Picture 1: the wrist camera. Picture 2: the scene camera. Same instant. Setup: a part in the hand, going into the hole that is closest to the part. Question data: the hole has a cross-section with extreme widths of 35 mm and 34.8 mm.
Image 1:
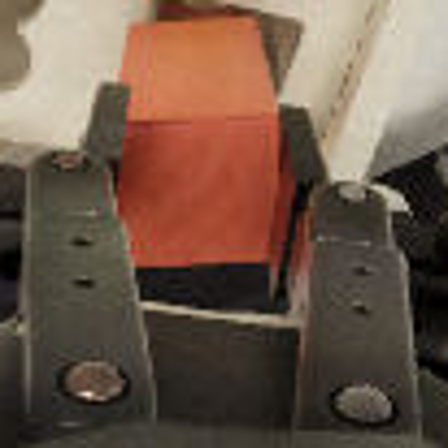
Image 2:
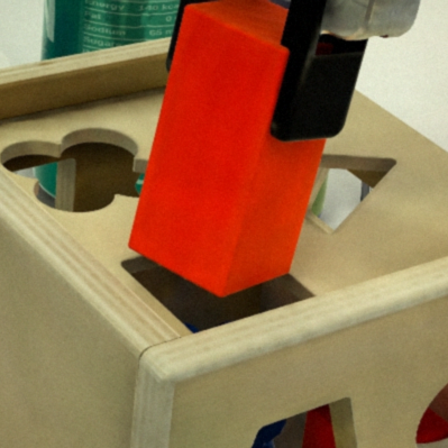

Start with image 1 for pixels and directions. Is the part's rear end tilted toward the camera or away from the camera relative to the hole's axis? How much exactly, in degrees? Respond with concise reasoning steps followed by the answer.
If it were straight, the part would be seen about 31° from end-on
It's seen about 20° from end-on
Its rear end leans 31 - 20 = 11° toward the camera, so its leading end points away from the camera
Final answer: toward, 11°
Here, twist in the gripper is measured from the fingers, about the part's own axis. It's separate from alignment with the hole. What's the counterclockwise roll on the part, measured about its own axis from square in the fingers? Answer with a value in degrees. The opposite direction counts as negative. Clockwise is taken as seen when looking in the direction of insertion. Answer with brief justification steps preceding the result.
Across its leading end, its midline runs from (132, 83) to (259, 75)
Square in the fingers, that would run from (133, 71) to (258, 86)
So it's rolled about 11° counterclockwise
Final answer: 11
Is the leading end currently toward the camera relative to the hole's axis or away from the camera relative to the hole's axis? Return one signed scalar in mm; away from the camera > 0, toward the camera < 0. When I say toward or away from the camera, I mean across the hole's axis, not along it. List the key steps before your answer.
Image 1: leading end at (196, 79), hole at (211, 69)
Image 2: leading end at (208, 261), hole at (218, 281)
Let g be the gap along the axis, d the offset away from image 1's camera, and s the offset to the right in image 1
s ≈ -3.5 mm
In image 1 it looks 2.1 mm out along the axis: 0.51 g + 0.86 d + 0.01 s = 2.1
In image 2 it looks 4.4 mm out along the axis: 0.84 g - 0.42 d - 0.33 s = 4.4
Solving: g = 3.9 mm, d = 0.1 mm
Final answer: 0.1
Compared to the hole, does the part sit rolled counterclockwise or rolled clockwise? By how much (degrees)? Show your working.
Across its leading end, its midline runs from (132, 83) to (259, 75)
Matched to the hole, that would run from (134, 64) to (257, 93)
So it's rolled about 18° counterclockwise
Final answer: counterclockwise, 18°
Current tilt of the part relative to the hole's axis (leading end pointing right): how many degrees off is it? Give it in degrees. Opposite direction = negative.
-1
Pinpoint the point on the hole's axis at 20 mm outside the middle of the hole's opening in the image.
(212, 117)
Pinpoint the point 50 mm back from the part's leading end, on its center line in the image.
(199, 171)
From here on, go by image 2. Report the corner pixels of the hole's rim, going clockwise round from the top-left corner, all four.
(117, 262), (237, 230), (320, 299), (198, 337)
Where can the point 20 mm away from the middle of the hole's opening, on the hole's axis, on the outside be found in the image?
(226, 208)
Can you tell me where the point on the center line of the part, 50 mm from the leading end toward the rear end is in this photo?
(260, 64)
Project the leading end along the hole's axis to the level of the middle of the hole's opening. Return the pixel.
(207, 275)
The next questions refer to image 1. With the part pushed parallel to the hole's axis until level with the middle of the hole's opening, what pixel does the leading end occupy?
(196, 70)
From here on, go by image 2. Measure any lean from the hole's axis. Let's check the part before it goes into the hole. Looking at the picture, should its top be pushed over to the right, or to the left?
Left
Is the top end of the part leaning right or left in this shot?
Right.
